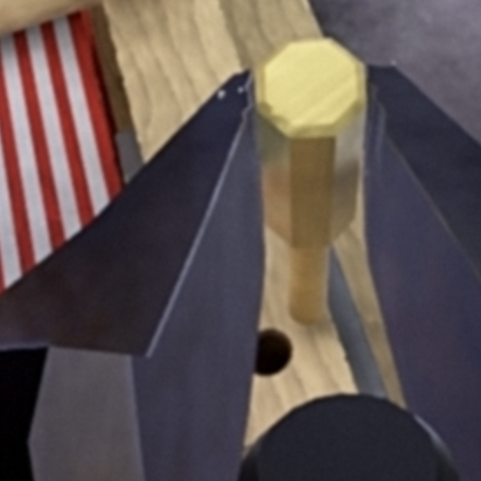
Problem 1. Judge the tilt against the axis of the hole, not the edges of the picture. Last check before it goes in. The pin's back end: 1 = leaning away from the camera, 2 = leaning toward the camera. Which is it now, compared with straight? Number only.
2
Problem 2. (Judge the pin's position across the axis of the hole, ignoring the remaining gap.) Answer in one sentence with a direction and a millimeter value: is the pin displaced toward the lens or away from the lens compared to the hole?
It is displaced 3.8 mm away from the lens.
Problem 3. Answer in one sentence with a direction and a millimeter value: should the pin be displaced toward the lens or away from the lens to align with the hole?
It should be displaced 3.8 mm toward the lens.
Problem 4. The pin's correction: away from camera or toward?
Toward the camera.
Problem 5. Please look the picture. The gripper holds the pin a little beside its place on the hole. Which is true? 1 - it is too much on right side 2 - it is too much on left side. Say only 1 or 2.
1
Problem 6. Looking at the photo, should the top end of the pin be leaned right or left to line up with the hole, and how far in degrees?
Left, 4°
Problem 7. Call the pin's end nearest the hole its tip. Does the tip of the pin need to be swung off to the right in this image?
Yes.
